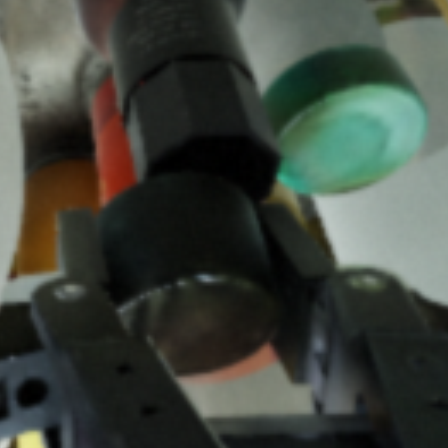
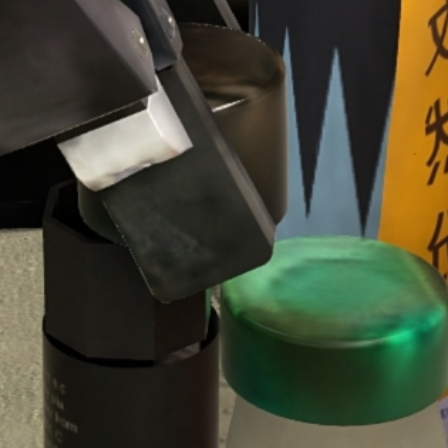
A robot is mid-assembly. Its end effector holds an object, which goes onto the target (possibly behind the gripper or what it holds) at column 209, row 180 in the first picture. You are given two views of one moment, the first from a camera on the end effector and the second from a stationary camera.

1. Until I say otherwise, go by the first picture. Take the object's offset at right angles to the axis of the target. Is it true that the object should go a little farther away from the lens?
No

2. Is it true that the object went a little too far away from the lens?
Yes

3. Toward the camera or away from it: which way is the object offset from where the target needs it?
Away

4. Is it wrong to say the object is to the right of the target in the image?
Yes
